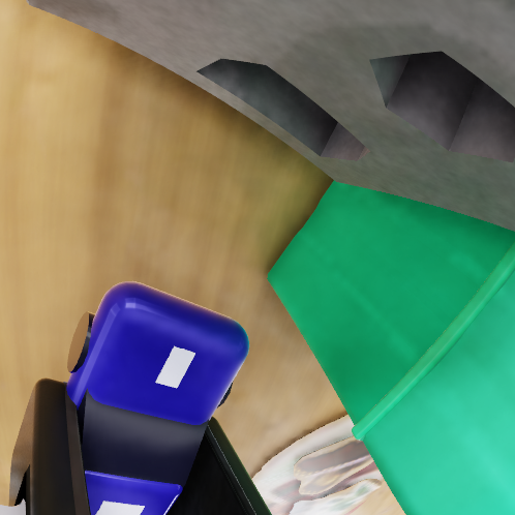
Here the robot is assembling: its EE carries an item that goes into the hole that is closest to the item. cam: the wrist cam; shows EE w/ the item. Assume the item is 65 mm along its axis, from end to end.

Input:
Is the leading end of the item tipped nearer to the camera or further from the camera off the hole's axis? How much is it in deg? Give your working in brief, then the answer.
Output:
If it were straight, the item would be seen about 102° from end-on
It's seen about 102° from end-on
Its rear end leans 102 - 102 = 0°
=> 0°

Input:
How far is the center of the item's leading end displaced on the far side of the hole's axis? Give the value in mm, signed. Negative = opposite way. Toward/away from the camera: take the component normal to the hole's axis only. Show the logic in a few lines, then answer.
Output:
Leading end at (191, 303), hole at (290, 112)
Gap along the axis ≈ 34.8 mm
Pushed straight in, it lands at (295, 108)
Its miss has a component of 6.0 px nearer to the camera
Scale that way ≈ 2.08 px/mm
Offset = 6.0 / 2.08 = 2.9 mm
=> -2.9

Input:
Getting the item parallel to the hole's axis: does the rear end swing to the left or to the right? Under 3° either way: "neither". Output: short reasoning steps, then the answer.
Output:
Leading end at (191, 303)
30 mm back along its center line: (118, 447)
If it were straight, that would be at (114, 447)
The difference has a component of 3.4 px to the right
At about 5.47 px/mm, that's 3.4 / 5.47 = 0.6 mm
Its rear end leans asin(0.6 / 30) = 1° that way, so its leading end points to the left
=> neither
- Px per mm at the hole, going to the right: 6.3
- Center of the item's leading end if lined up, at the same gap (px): (190, 299)
